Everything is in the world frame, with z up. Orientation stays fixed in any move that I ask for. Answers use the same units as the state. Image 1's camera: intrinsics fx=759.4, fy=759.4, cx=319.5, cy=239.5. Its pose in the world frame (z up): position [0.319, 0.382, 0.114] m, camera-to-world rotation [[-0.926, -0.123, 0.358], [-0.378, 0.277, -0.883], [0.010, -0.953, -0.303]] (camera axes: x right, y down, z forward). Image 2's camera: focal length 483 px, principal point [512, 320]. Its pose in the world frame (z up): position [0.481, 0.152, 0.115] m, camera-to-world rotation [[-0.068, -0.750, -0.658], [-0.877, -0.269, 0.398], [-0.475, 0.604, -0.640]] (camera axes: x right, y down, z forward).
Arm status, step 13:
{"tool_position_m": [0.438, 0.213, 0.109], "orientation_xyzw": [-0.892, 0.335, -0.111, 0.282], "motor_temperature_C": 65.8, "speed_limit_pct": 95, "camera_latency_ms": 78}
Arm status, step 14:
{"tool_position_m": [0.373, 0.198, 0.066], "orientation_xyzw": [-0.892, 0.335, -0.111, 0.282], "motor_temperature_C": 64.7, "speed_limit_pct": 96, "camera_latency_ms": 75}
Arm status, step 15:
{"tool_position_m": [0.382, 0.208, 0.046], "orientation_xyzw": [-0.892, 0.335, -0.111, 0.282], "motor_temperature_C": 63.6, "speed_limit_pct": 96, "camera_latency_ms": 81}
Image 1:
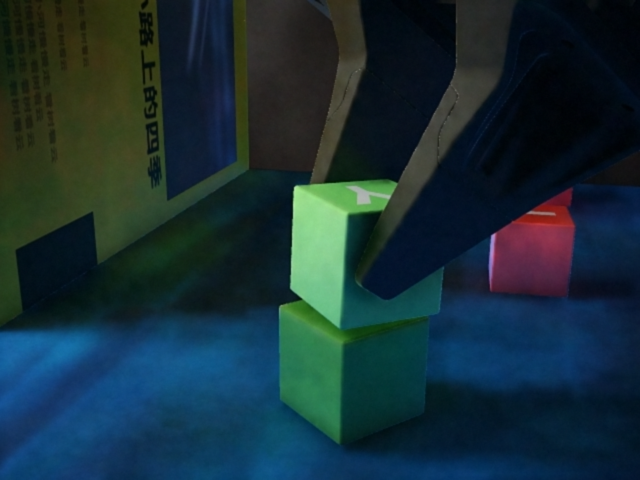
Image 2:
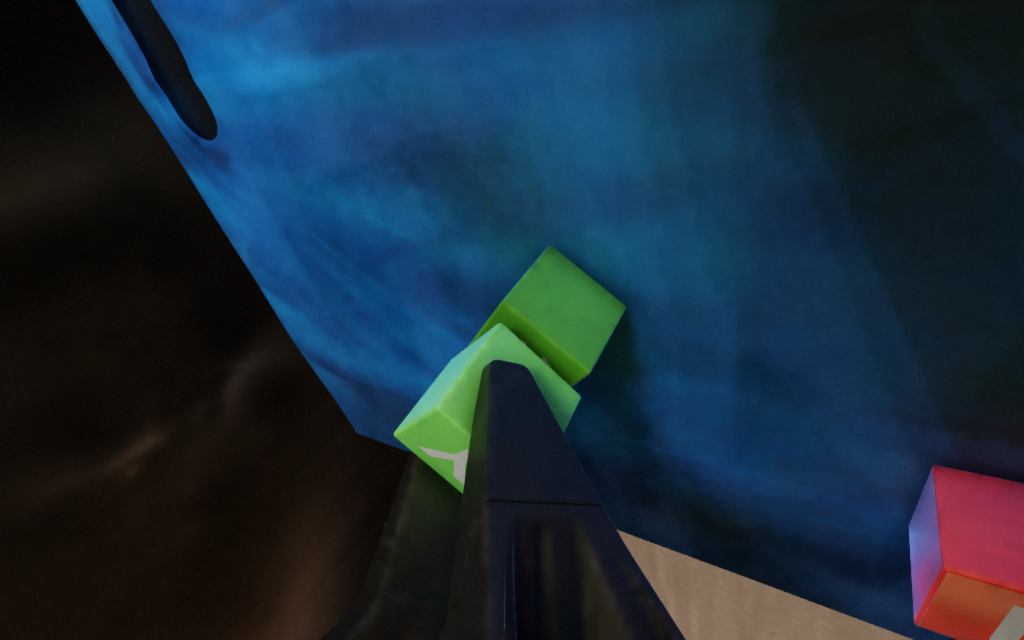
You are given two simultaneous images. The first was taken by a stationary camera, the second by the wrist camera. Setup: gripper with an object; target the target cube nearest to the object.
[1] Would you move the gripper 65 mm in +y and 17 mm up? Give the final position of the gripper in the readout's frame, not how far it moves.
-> [0.382, 0.273, 0.063]
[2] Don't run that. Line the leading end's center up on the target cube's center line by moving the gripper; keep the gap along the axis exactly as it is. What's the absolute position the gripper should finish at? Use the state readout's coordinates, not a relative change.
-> [0.385, 0.207, 0.046]
